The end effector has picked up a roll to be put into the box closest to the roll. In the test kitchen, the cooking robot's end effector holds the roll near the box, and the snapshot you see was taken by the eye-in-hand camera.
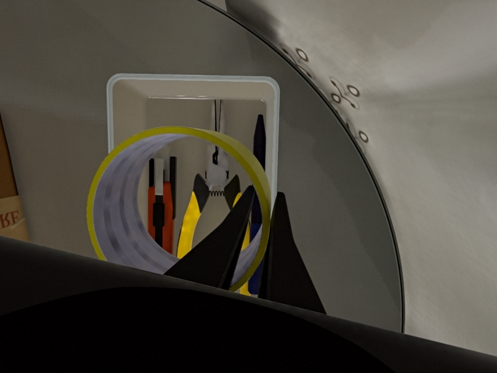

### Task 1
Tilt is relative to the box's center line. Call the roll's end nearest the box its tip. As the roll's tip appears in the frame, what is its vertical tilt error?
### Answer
Tip tilted up

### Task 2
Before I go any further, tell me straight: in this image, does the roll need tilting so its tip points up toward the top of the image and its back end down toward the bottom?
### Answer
No

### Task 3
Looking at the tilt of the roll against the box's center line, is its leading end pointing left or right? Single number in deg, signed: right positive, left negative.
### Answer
5

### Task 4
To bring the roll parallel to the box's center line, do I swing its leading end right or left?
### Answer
left

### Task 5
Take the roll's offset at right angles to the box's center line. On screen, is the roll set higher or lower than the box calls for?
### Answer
higher

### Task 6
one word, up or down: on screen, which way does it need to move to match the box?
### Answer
down

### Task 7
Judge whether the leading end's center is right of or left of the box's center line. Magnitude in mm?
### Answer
7 mm right

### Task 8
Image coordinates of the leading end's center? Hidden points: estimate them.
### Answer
[200, 201]

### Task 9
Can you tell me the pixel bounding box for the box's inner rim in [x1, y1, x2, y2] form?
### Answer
[108, 76, 276, 339]

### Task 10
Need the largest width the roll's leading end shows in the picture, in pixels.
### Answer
142

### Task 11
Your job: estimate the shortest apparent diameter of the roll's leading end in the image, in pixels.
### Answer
136

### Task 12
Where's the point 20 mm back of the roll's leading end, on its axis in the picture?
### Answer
[191, 208]

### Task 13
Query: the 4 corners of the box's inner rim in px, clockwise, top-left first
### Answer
[108, 76], [276, 80], [268, 339], [116, 335]

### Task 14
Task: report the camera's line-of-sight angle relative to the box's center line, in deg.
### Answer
16

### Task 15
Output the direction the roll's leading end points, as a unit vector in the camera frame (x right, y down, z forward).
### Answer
[0.09, -0.15, 0.98]

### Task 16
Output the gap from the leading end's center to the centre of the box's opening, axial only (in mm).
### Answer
10

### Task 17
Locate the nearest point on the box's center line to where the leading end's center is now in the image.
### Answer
[188, 217]

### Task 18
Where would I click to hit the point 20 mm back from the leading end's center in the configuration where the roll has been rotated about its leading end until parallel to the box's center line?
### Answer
[194, 207]

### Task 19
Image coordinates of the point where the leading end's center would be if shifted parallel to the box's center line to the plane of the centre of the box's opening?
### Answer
[203, 198]
